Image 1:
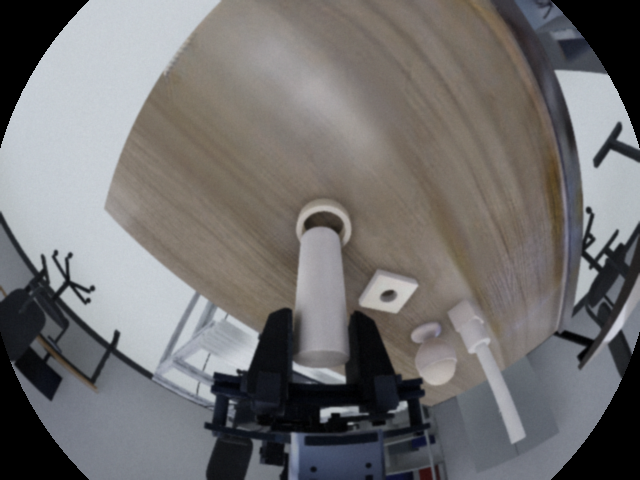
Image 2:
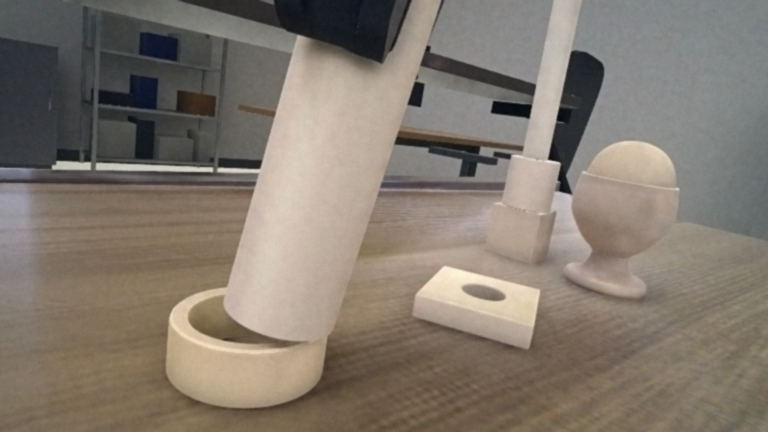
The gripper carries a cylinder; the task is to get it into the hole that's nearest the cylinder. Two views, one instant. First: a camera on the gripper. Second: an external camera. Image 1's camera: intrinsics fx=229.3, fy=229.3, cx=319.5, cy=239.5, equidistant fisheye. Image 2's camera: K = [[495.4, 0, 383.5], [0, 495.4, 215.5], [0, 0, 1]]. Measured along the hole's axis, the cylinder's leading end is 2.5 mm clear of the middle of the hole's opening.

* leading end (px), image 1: (320, 242)
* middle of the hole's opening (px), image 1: (323, 231)
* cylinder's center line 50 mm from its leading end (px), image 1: (321, 297)
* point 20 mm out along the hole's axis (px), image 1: (323, 246)
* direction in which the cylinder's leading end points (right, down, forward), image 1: [-0.01, -0.65, 0.76]
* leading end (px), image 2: (279, 312)
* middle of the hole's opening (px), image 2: (252, 313)
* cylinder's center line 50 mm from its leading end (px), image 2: (335, 128)
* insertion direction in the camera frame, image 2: [-0.15, 0.97, 0.20]
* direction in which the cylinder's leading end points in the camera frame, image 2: [-0.31, 0.93, 0.18]
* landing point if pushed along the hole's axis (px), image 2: (278, 321)
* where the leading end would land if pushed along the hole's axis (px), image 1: (320, 240)
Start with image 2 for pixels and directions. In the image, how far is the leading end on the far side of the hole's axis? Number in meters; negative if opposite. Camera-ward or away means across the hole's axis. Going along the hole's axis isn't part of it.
-0.0041
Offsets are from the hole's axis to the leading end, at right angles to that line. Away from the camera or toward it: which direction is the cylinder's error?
Toward the camera.
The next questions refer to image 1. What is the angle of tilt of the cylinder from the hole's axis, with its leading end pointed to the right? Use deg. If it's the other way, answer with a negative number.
-1
